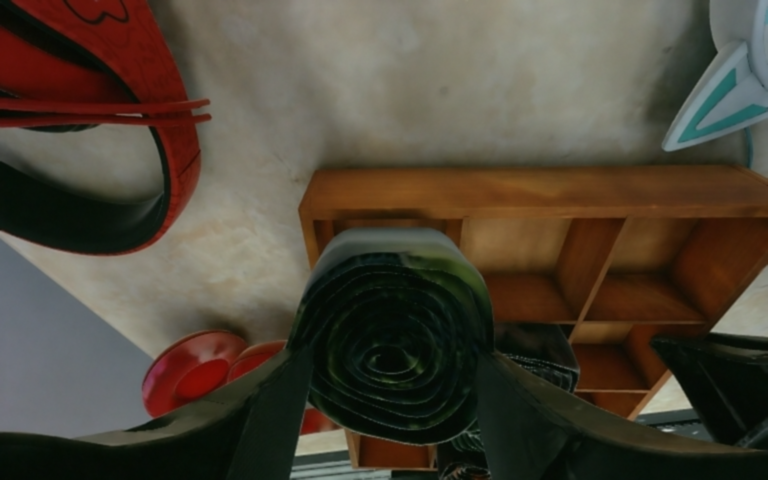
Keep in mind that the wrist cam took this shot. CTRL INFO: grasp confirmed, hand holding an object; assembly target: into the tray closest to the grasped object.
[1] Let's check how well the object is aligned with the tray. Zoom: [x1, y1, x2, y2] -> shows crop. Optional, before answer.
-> [210, 80, 610, 480]
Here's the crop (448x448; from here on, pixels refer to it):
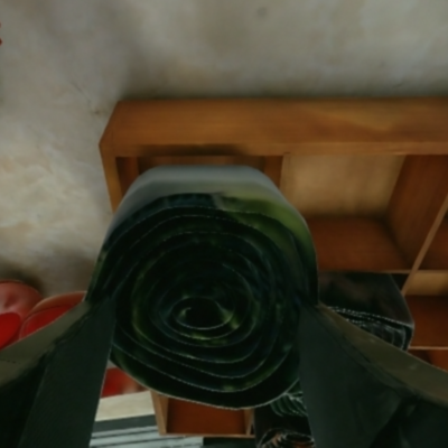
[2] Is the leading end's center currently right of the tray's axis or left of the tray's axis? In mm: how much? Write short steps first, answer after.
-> Leading end at [202, 240], tray at [200, 219]
Gap along the axis ≈ 16.4 mm
Pushed straight in, it lands at [203, 218]
Its miss has a component of 3.0 px right
Scale that way ≈ 1.85 px/mm
Offset = 3.0 / 1.85 = 1.6 mm
=> Right, 1.6 mm
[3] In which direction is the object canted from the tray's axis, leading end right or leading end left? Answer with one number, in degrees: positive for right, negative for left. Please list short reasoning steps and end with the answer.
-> Leading end at [202, 240]
50 mm back along its center line: [200, 294]
If it were straight, that would be at [201, 331]
The difference has a component of 1.2 px left
At about 2.58 px/mm, that's 1.2 / 2.58 = 0.5 mm
Its tail end leans asin(0.5 / 50) = 1° that way, so its leading end points right
=> 1
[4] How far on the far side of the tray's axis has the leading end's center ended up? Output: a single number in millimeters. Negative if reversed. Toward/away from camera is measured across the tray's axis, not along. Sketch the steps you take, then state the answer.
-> Leading end at [202, 240], tray at [200, 219]
Gap along the axis ≈ 16.4 mm
Pushed straight in, it lands at [203, 218]
Its miss has a component of 1.1 px toward the camera
Scale that way ≈ 1.37 px/mm
Offset = 1.1 / 1.37 = 0.8 mm
=> -0.8
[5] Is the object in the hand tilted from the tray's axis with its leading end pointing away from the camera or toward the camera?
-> Away
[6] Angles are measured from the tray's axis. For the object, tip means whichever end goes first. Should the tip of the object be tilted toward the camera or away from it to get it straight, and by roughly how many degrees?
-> Toward the camera, 22°
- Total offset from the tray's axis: 1.8 mm
